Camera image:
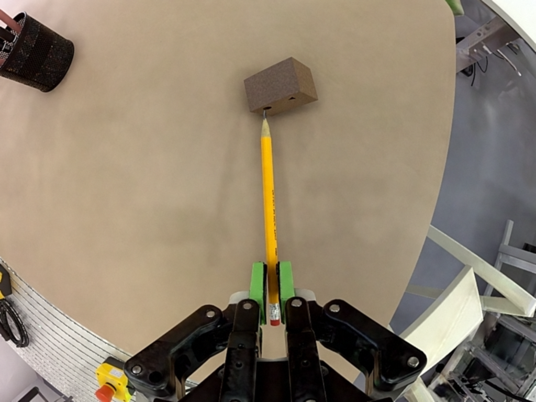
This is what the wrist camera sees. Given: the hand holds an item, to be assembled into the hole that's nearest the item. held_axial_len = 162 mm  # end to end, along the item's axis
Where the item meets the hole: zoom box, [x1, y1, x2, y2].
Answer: [200, 70, 300, 170]
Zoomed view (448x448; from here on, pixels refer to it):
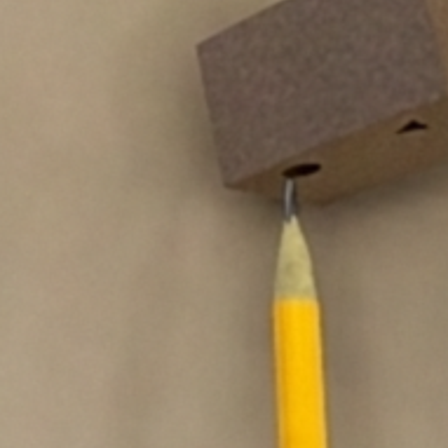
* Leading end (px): [289, 177]
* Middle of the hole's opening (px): [301, 170]
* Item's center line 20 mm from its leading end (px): [294, 275]
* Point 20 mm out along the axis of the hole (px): [323, 275]
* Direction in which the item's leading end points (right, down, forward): [-0.05, -0.98, 0.18]
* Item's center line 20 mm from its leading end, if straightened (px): [310, 283]
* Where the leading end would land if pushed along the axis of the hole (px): [288, 172]
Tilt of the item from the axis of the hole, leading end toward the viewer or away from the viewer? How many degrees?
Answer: 15 degrees away
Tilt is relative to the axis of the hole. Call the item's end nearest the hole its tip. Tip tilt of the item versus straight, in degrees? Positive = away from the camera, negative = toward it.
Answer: +15°
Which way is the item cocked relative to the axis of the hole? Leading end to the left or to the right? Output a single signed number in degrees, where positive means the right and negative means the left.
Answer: 7
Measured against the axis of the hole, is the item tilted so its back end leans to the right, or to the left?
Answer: Left
